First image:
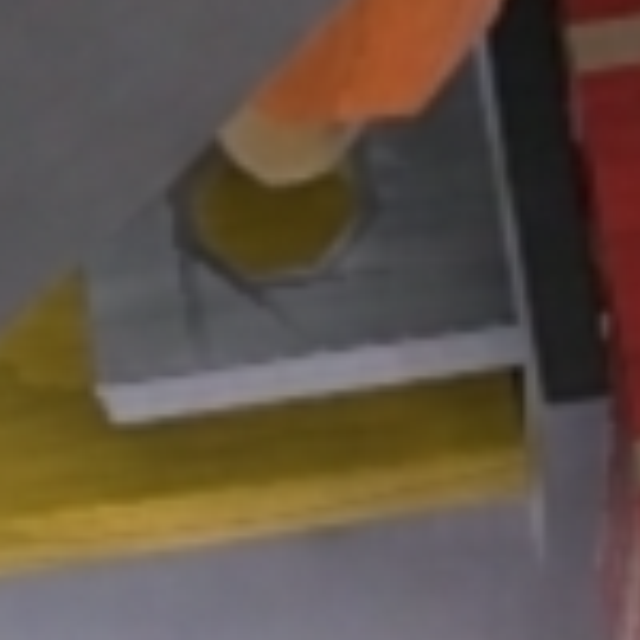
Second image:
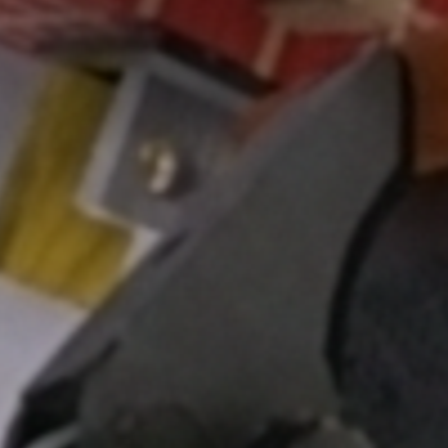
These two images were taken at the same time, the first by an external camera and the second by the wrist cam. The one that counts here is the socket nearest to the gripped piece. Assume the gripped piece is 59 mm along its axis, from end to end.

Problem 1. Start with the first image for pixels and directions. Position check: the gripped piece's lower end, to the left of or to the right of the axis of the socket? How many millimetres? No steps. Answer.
0.6 mm right
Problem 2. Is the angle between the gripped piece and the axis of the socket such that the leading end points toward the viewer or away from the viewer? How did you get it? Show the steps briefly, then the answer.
Leading end at (276, 150)
10 mm back along its center line: (303, 41)
If it were straight, that would be at (261, 78)
The difference has a component of 30.2 px away from the viewer
At about 23.84 px/mm, that's 30.2 / 23.84 = 1.3 mm
Its tail end leans asin(1.3 / 10) = 7° that way, so its leading end points toward the viewer
Final answer: toward
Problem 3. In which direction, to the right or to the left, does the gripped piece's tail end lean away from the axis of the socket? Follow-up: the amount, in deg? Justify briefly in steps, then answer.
Leading end at (276, 150)
10 mm back along its center line: (303, 41)
If it were straight, that would be at (261, 78)
The difference has a component of 48.6 px to the right
At about 24.98 px/mm, that's 48.6 / 24.98 = 1.9 mm
Its tail end leans asin(1.9 / 10) = 11° that way, so its leading end points to the left
Final answer: 11 deg right
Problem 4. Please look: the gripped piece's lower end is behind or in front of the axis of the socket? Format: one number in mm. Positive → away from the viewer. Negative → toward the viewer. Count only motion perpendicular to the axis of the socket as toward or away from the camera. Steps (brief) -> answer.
The first image: leading end at (276, 150), socket at (270, 190)
The second image: leading end at (225, 171), socket at (170, 167)
Let g be the gap along the axis, d the offset away from the first image's camera, and s the offset to the right in the first image
s ≈ 0.6 mm
In the first image it looks 1.6 mm out along the axis: 0.28 g + 0.96 d - 0.01 s = 1.6
In the second image it looks 6.9 mm out along the axis: 0.49 g - 0.86 d + 0.17 s = 6.9
Solving: g = 11.1 mm, d = -1.6 mm
Final answer: -1.6
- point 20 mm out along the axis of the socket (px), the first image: (239, 52)
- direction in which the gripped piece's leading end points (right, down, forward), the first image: [-0.16, 0.37, 0.91]
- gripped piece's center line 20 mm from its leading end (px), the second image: (303, 143)
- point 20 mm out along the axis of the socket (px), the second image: (250, 176)
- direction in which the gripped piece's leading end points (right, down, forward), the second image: [-0.52, 0.22, 0.83]
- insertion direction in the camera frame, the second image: [-0.58, -0.01, 0.82]
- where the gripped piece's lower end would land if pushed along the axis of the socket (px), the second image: (182, 166)
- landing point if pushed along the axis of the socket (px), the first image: (291, 221)
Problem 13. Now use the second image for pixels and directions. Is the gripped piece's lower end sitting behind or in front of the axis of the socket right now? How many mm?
1.7 mm behind
